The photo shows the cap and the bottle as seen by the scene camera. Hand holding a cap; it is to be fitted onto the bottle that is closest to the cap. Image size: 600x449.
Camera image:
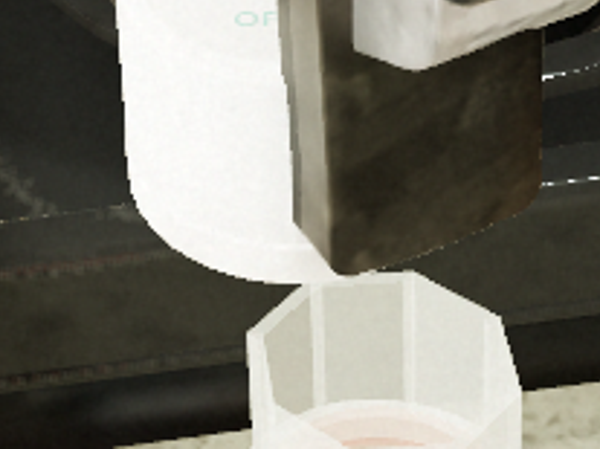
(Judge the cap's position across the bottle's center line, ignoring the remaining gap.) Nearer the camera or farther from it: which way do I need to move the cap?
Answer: Nearer the camera.
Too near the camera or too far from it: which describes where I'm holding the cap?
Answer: Too far from it.
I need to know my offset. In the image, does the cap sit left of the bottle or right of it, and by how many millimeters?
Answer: Left of it, 7.7 mm
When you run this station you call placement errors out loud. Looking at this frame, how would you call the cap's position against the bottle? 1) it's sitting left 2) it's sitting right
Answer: 1
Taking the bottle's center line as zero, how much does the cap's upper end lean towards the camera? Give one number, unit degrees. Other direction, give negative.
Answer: 0
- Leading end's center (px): (290, 170)
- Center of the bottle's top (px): (381, 361)
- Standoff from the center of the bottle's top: 14.4 mm
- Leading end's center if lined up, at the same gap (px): (379, 243)
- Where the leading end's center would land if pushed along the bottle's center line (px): (295, 285)
